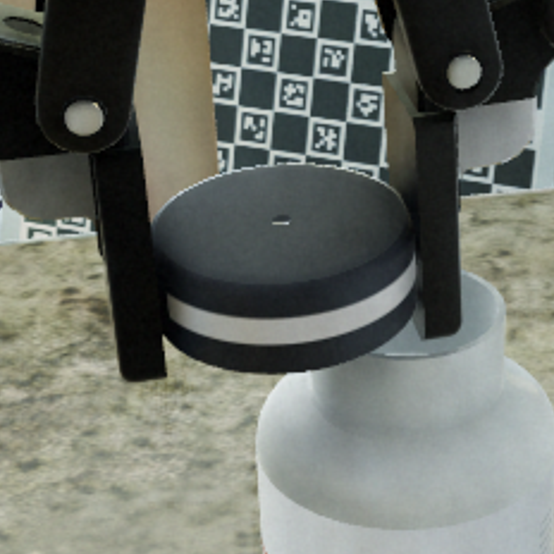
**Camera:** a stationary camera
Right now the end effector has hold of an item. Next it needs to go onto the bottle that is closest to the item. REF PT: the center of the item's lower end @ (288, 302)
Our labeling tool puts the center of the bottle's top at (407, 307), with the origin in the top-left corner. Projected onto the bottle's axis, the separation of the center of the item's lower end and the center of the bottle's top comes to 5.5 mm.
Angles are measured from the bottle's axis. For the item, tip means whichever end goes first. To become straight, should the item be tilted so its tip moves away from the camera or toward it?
It should be tilted so its tip moves toward the camera.

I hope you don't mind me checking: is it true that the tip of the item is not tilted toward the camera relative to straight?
Yes

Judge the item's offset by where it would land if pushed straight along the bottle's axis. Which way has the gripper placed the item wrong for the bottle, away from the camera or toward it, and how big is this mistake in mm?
Toward the camera, 7 mm.

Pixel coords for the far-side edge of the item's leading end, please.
(290, 238)

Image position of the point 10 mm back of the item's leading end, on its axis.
(283, 245)

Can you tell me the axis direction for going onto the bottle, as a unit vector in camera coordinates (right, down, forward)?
[-0.02, 0.89, 0.46]

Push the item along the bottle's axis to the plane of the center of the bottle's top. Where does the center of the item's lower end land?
(289, 333)

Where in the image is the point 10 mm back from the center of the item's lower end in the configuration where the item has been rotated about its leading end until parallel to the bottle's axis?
(285, 244)
